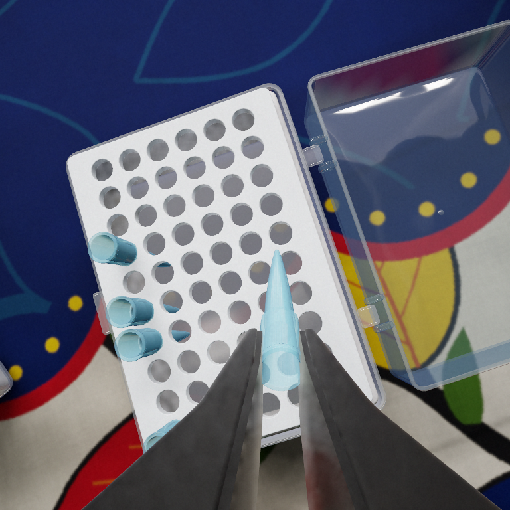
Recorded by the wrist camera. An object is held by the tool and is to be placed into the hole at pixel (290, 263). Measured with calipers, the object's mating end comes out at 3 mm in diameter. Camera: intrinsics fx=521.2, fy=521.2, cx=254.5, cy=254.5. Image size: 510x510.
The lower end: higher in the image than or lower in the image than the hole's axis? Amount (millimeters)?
3.1 mm higher
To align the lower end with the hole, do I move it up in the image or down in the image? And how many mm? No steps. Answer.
3.1 mm down
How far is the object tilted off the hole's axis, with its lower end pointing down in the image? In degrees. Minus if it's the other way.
-25
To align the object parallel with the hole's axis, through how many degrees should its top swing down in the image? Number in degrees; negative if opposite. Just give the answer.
-25
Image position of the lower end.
[276, 251]
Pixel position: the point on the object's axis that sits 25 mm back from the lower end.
[278, 280]
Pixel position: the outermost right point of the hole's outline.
[302, 262]
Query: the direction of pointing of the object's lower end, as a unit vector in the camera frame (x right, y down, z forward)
[0.03, -0.32, 0.95]
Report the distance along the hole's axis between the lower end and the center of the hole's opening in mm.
Unclear from nearly end-on: probably 0 to 11 mm. A look from the side would settle it.
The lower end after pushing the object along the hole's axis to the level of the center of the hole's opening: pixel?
[278, 253]
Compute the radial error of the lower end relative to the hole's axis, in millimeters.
5.0
